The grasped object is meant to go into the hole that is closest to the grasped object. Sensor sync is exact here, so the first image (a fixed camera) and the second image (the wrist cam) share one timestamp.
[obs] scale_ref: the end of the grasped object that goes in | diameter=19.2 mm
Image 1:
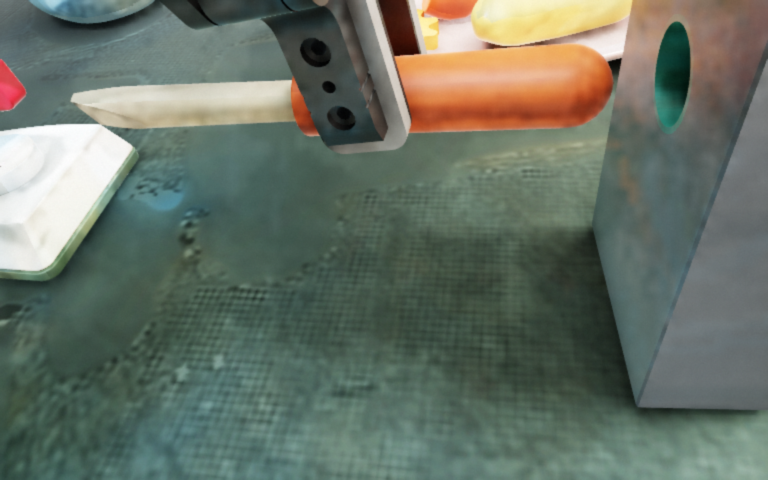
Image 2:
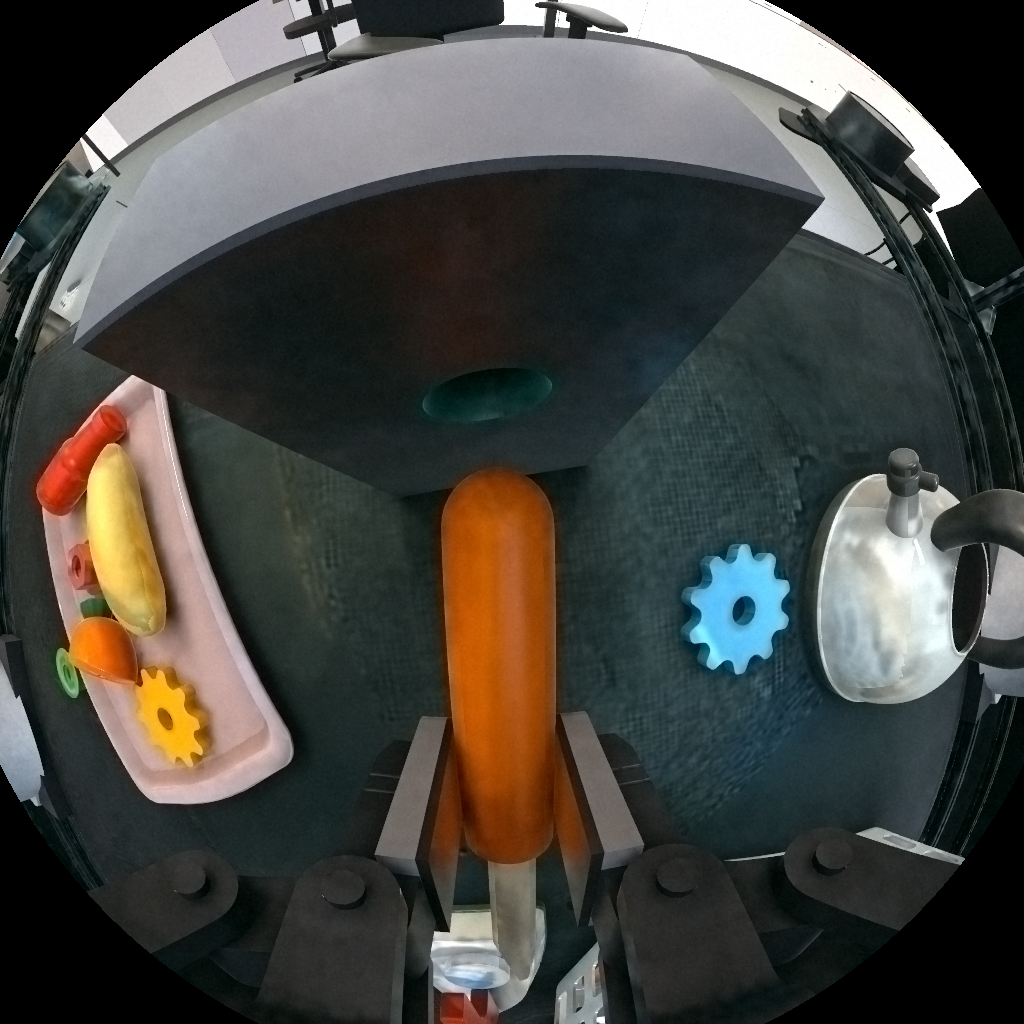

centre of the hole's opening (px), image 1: (671, 75)
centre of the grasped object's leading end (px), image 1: (613, 84)
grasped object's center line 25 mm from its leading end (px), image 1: (501, 89)
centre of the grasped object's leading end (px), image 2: (496, 467)
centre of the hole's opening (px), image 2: (487, 398)
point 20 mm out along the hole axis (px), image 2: (507, 513)
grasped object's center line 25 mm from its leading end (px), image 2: (500, 615)
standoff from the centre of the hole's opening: 11.9 mm
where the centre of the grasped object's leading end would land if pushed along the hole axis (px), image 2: (485, 402)
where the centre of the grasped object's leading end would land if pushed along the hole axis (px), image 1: (668, 80)
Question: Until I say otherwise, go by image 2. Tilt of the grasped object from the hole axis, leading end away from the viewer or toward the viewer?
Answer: toward
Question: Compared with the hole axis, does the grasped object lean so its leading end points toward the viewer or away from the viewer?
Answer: toward
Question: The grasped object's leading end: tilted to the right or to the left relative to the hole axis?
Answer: right
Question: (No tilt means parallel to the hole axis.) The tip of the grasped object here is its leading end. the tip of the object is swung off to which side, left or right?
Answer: right
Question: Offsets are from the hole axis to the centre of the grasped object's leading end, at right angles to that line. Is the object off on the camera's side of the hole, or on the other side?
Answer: the other side
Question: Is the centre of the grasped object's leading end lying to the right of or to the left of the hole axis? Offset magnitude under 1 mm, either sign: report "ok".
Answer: ok
